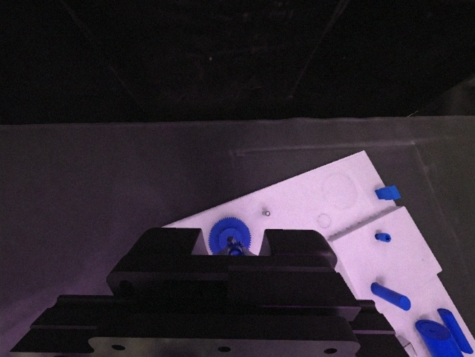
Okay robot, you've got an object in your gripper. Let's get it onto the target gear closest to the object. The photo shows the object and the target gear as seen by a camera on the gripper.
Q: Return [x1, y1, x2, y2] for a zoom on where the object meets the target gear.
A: [190, 190, 290, 290]
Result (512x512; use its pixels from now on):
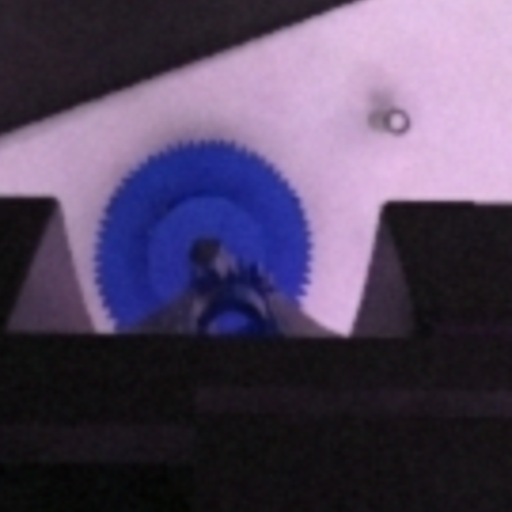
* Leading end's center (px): (230, 305)
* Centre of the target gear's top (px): (207, 259)
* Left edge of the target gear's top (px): (144, 260)
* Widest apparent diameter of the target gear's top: 133 px
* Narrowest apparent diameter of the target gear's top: 123 px
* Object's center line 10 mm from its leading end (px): (231, 321)
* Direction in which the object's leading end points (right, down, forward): [-0.02, 0.14, 0.99]
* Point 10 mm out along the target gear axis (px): (209, 265)
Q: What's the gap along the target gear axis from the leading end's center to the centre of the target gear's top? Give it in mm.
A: Hard to tell from nearly end-on: roughly 25 to 48 mm. A look from the side would settle it.
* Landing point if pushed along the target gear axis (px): (219, 274)
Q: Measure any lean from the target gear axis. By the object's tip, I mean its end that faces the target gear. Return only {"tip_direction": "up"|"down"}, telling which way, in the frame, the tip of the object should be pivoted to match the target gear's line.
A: {"tip_direction": "down"}
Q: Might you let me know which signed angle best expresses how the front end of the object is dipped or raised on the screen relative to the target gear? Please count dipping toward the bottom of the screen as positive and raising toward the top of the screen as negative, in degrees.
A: -5°
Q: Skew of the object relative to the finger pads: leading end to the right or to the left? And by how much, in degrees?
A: Left, 1 degree
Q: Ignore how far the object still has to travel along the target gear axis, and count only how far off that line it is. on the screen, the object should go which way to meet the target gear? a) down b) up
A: b
